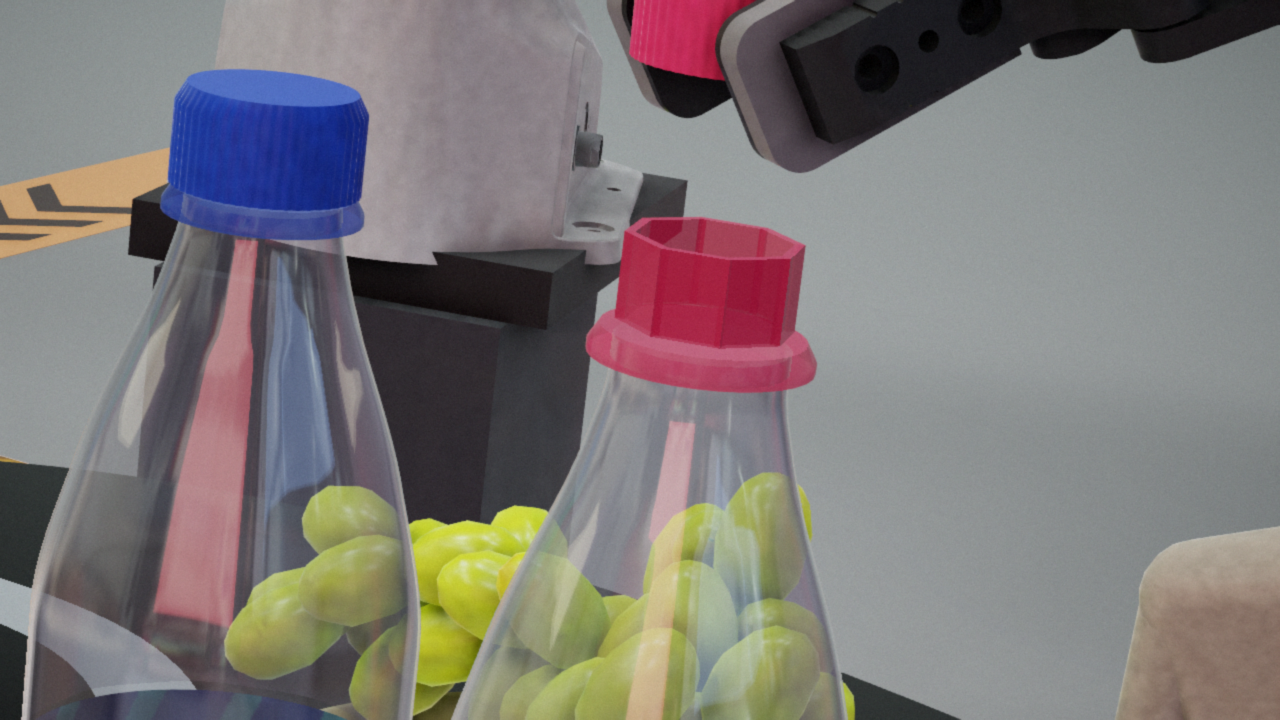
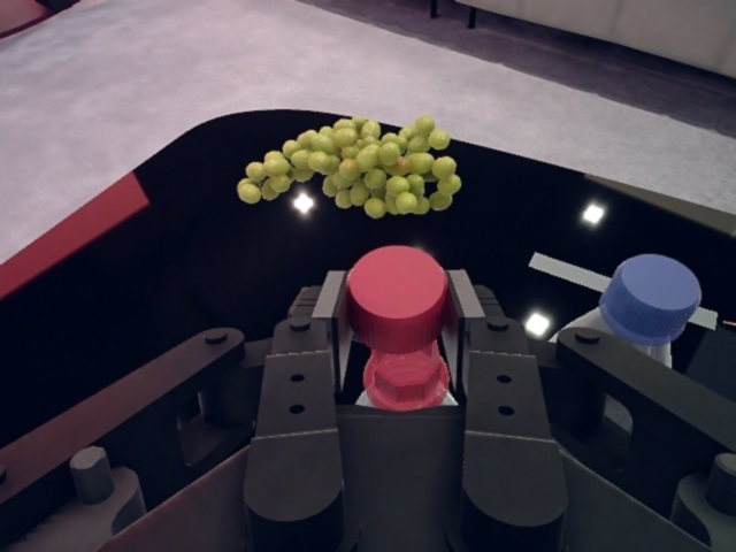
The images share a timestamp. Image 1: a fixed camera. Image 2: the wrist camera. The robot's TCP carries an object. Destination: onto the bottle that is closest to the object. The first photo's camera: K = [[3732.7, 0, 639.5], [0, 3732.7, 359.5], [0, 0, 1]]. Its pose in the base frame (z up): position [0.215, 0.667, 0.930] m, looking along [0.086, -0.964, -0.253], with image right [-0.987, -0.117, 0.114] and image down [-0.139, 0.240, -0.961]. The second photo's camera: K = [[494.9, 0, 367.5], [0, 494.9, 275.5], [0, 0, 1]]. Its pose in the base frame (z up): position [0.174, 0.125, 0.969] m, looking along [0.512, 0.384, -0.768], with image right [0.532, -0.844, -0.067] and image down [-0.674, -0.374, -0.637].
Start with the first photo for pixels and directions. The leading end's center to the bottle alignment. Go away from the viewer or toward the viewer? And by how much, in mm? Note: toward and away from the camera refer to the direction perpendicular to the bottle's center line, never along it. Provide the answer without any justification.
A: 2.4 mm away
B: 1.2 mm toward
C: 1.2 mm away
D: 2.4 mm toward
A
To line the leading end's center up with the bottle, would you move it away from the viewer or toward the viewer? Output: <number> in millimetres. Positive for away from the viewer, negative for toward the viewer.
2.4
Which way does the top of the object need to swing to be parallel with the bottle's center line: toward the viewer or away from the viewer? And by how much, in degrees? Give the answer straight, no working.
toward, 1 deg
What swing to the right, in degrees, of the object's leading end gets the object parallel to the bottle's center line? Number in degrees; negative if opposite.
-1
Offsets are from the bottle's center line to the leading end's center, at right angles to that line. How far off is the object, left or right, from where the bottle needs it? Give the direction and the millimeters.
0.7 mm right
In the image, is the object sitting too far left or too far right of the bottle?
Right
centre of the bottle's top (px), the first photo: (715, 238)
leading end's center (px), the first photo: (741, 63)
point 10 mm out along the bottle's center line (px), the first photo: (724, 166)
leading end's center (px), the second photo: (396, 312)
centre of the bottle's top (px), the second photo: (405, 354)
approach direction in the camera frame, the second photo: [0.07, 0.64, 0.77]
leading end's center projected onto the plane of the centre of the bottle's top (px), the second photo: (398, 353)
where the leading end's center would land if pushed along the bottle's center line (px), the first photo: (719, 242)
